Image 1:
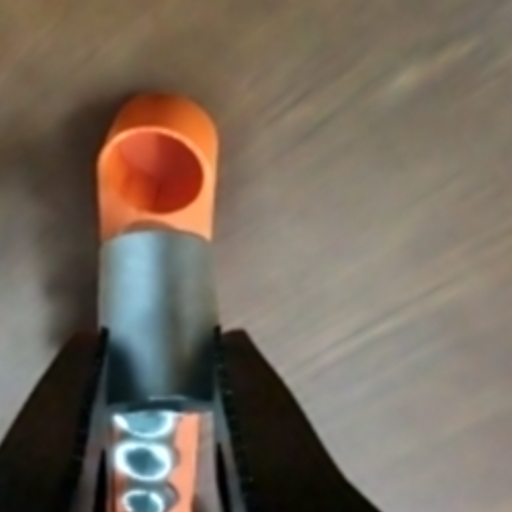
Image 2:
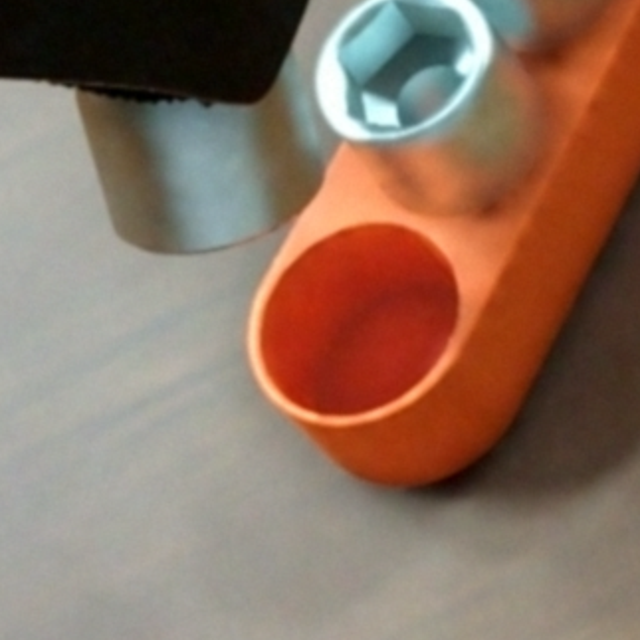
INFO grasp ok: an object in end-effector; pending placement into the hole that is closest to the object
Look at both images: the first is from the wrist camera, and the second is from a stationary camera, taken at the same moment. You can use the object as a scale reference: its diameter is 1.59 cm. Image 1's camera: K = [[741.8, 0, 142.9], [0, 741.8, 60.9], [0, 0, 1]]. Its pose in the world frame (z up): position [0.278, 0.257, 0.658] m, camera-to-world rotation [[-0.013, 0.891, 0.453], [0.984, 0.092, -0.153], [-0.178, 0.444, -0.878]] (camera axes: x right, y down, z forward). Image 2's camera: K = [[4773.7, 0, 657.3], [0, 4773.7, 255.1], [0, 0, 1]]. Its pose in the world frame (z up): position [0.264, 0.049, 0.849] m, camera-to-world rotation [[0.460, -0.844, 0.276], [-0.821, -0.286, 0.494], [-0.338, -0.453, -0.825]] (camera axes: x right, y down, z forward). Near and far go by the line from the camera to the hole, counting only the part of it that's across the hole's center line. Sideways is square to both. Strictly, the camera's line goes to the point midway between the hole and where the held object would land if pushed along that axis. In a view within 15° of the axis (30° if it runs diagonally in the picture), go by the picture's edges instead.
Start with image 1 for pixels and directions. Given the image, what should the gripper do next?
Swing the object's rear end 16° left and 29° to the near side, pivoting on its leading end. Shift the object 3.3 mm left and 1.2 mm to the far side. Then guide it straight in.

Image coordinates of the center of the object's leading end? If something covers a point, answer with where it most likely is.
(157, 247)

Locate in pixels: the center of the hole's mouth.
(153, 173)

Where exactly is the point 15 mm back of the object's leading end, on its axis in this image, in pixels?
(160, 361)

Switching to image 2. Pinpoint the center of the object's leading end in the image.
(220, 202)

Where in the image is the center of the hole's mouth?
(358, 318)

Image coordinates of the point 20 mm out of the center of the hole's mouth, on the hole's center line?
(248, 194)

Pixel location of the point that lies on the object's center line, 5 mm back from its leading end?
(203, 142)

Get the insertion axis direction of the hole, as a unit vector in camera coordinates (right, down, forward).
[0.34, 0.45, 0.82]

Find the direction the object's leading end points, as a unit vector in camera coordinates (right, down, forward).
[0.20, 0.86, 0.47]

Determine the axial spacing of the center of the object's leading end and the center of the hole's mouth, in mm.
17.7 mm

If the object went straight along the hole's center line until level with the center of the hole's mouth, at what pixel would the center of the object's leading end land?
(318, 312)

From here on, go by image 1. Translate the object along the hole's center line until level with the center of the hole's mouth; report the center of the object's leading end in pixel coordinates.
(174, 173)
